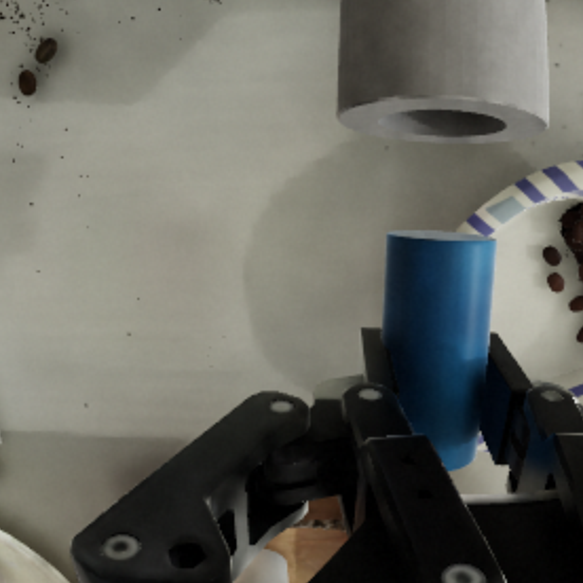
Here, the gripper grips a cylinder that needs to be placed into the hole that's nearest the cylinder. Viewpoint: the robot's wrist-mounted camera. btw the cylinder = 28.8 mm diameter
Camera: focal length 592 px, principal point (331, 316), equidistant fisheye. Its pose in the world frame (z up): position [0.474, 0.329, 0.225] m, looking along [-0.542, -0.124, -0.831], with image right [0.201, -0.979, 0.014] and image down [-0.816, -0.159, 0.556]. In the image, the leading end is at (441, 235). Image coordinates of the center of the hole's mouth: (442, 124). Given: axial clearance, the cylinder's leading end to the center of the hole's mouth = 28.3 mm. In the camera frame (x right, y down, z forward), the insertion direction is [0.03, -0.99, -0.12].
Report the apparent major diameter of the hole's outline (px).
127 px
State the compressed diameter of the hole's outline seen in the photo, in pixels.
27 px
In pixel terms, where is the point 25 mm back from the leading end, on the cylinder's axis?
(435, 329)
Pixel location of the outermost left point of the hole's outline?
(379, 122)
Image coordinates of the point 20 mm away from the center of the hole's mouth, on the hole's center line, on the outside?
(441, 201)
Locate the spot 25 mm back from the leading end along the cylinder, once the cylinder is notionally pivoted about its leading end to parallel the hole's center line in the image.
(437, 331)
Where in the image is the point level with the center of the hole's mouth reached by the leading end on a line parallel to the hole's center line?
(444, 127)
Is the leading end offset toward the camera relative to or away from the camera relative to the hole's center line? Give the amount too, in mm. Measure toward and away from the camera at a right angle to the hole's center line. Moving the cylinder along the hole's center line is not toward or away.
Hard to tell from this view: somewhere between 5.0 mm toward and 6.0 mm away. I'd look again from closer, or from another side.
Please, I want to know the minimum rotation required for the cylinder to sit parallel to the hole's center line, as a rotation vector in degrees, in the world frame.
[-1, 6, 0]
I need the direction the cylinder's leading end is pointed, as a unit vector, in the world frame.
[0.92, 0.16, -0.35]
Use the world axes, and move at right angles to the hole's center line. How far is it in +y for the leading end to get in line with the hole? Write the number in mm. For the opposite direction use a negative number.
1.3
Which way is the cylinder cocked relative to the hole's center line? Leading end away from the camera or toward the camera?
toward
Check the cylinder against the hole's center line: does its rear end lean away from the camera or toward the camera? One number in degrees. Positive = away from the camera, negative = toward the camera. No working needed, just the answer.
6.1
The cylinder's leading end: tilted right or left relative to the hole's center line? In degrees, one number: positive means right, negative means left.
0.9
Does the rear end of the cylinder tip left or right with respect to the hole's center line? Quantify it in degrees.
left, 0.9°
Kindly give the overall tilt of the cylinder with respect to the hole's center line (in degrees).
6.2°
